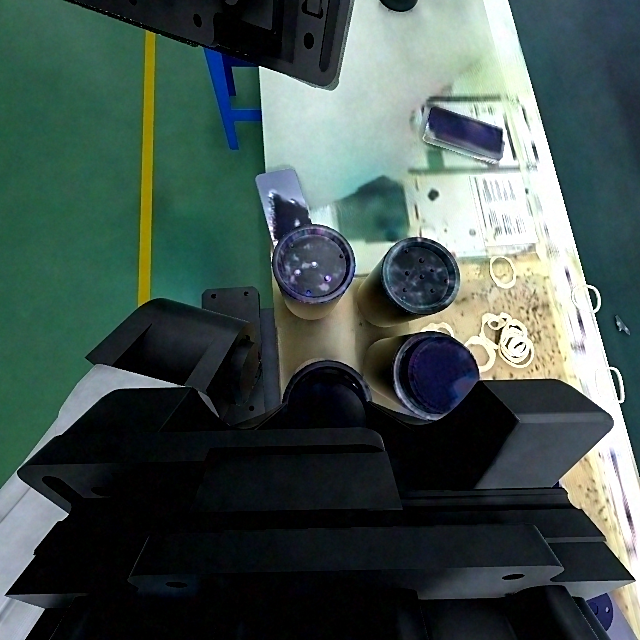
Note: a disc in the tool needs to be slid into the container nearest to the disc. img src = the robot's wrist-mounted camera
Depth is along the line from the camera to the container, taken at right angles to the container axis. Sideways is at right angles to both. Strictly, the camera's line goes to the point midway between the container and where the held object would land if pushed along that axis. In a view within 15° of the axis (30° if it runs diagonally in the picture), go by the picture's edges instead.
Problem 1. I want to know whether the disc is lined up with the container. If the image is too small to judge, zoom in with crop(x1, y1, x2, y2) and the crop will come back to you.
crop(240, 340, 400, 500)
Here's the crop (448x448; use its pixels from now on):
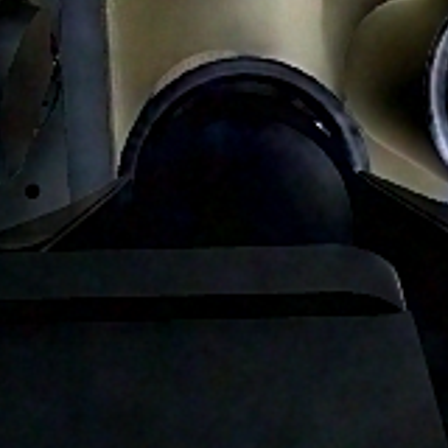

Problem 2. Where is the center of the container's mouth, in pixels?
(246, 188)

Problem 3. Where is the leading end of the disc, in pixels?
(244, 203)

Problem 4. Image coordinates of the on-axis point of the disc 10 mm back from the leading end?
(245, 216)

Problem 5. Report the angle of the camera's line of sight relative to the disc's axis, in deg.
17°

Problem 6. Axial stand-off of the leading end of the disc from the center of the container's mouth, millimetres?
Can't tell exactly when looking along the axis: roughly 0 to 18 mm. A side view would settle it.

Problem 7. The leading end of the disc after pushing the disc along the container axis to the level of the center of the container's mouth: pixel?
(242, 199)

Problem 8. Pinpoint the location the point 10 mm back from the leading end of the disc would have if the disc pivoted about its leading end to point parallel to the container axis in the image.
(248, 214)

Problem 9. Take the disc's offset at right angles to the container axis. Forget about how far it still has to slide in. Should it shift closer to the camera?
Yes

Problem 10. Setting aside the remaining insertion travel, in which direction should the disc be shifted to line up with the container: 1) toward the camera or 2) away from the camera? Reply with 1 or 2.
1

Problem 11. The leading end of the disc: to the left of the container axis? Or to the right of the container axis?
Left

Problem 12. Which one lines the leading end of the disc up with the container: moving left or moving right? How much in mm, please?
Right, 2.0 mm
